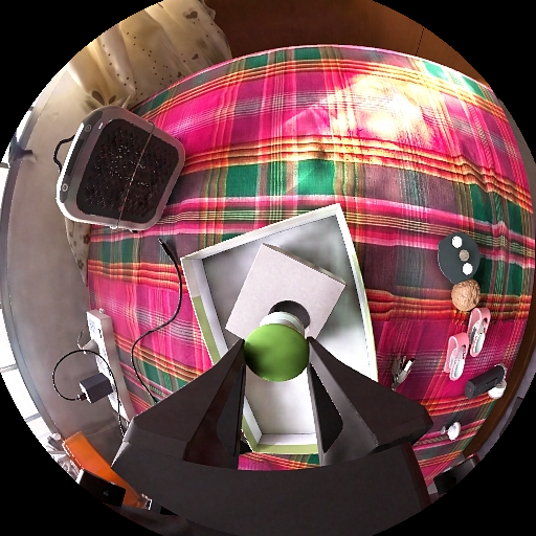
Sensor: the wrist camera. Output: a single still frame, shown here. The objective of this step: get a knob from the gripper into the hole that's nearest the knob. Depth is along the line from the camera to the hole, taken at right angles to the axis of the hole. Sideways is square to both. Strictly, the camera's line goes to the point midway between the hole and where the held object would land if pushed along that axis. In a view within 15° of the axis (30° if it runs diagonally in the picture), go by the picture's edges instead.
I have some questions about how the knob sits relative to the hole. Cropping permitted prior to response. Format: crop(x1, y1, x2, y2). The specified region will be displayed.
crop(230, 260, 340, 370)
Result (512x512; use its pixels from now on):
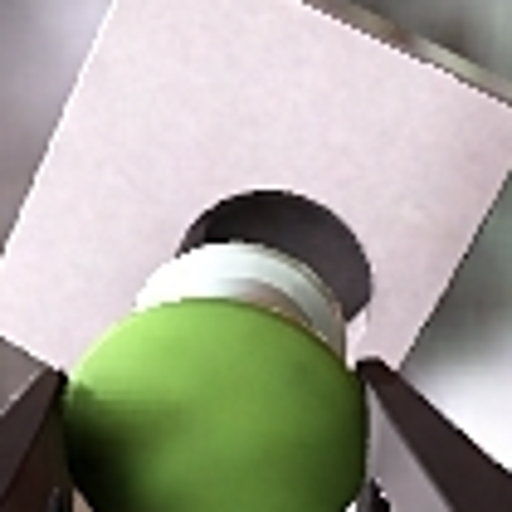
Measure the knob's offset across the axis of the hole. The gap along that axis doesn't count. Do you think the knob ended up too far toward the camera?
No
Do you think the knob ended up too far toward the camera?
No
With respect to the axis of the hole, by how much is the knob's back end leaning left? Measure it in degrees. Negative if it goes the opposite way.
-7
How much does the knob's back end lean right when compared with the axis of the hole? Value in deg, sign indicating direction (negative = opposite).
7
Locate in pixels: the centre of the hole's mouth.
(270, 289)
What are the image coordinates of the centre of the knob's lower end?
(237, 344)
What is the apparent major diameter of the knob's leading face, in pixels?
218
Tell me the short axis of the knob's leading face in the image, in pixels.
197
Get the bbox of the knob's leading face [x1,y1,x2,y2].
[130, 240, 347, 439]
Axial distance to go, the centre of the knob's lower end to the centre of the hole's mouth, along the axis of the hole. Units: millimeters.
19.4 mm
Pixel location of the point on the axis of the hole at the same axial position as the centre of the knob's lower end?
(244, 331)
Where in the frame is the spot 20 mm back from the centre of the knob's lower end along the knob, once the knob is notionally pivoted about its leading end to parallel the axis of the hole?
(201, 402)
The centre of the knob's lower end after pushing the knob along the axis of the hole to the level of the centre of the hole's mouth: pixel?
(263, 301)
